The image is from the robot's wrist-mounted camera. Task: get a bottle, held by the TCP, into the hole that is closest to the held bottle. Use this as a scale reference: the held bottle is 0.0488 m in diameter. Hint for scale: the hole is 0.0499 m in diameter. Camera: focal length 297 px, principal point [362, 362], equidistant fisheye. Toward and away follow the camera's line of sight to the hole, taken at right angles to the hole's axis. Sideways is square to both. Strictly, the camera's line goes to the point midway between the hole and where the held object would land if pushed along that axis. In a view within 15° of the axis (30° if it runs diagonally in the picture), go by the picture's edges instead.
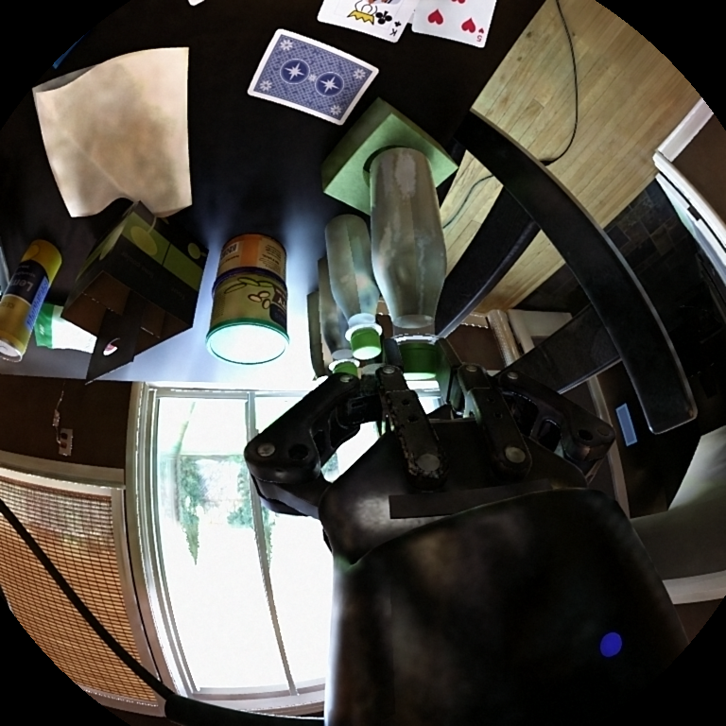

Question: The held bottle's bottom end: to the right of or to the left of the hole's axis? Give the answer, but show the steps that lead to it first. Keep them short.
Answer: Leading end at [400, 170], hole at [392, 171]
Gap along the axis ≈ 7.4 mm
Pushed straight in, it lands at [398, 166]
Its miss has a component of 7.4 px to the right
Scale that way ≈ 1.21 px/mm
Offset = 7.4 / 1.21 = 6.1 mm
Answer: Right
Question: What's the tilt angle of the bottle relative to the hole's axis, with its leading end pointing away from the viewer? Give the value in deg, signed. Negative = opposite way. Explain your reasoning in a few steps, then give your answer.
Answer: Leading end at [400, 170]
50 mm back along its center line: [405, 216]
If it were straight, that would be at [418, 204]
The difference has a component of 7.8 px away from the viewer
At about 1.09 px/mm, that's 7.8 / 1.09 = 7.2 mm
Its back end leans asin(7.2 / 50) = 8° that way, so its leading end points toward the viewer
Answer: -8
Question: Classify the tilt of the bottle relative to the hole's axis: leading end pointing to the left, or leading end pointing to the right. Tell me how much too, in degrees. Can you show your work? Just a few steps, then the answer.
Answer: Leading end at [400, 170]
50 mm back along its center line: [405, 216]
If it were straight, that would be at [418, 204]
The difference has a component of 16.2 px to the left
At about 1.42 px/mm, that's 16.2 / 1.42 = 11.4 mm
Its back end leans asin(11.4 / 50) = 13° that way, so its leading end points to the right
Answer: 13° right
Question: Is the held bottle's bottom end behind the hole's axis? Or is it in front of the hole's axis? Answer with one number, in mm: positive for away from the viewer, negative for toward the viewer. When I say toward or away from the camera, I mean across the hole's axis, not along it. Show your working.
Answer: Leading end at [400, 170], hole at [392, 171]
Gap along the axis ≈ 7.4 mm
Pushed straight in, it lands at [398, 166]
Its miss has a component of 2.2 px toward the viewer
Scale that way ≈ 1.01 px/mm
Offset = 2.2 / 1.01 = 2.2 mm
Answer: -2.2
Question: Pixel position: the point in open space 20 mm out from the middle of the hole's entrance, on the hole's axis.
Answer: [398, 183]
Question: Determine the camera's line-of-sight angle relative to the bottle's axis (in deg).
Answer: 42
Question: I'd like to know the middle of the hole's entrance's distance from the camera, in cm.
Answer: 26.0 cm
